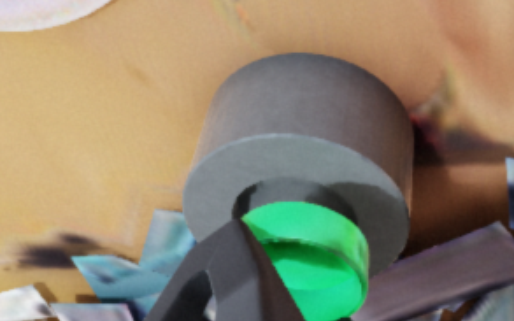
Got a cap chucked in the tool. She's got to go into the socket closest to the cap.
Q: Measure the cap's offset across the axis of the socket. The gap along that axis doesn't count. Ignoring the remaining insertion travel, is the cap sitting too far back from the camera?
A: No.

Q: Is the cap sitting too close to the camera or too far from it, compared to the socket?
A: Too close

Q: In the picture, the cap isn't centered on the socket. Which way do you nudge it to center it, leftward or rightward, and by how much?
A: Leftward, 2.2 mm
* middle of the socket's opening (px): [294, 223]
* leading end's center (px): [300, 246]
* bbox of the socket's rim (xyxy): [231, 177, 357, 263]
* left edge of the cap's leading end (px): [232, 234]
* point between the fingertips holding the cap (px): [267, 279]
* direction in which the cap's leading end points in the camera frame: [0.12, -0.78, 0.61]
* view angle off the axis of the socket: 48°
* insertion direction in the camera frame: [0.12, -0.78, 0.61]
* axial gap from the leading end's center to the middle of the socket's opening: 20.0 mm
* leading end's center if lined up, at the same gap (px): [283, 287]
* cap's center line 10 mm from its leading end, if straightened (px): [294, 283]
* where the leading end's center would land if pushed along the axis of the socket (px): [311, 180]
